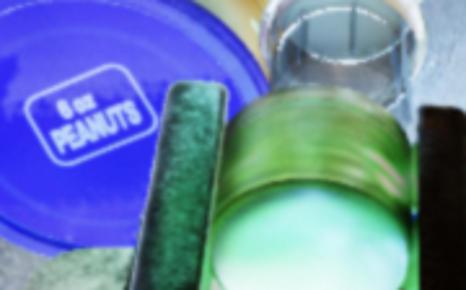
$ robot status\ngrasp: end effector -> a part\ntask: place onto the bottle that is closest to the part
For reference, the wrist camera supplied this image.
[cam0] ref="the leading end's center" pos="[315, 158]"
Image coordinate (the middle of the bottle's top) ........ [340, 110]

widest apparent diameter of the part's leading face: 195 px
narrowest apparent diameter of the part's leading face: 144 px
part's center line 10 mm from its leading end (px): [311, 211]
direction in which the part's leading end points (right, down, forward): [-0.01, -0.60, 0.80]
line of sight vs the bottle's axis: 36°
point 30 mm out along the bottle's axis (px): [333, 258]
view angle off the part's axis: 42°
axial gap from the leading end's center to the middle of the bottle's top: 11 mm
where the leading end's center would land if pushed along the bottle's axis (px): [318, 109]
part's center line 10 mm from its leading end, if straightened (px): [311, 207]
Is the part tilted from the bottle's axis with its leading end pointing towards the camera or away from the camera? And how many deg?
4° towards
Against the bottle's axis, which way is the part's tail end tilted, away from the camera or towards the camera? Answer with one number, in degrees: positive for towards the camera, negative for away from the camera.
-4
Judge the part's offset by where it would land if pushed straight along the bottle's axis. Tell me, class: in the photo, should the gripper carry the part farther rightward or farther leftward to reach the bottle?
It should carry it farther rightward.
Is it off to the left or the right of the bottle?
left
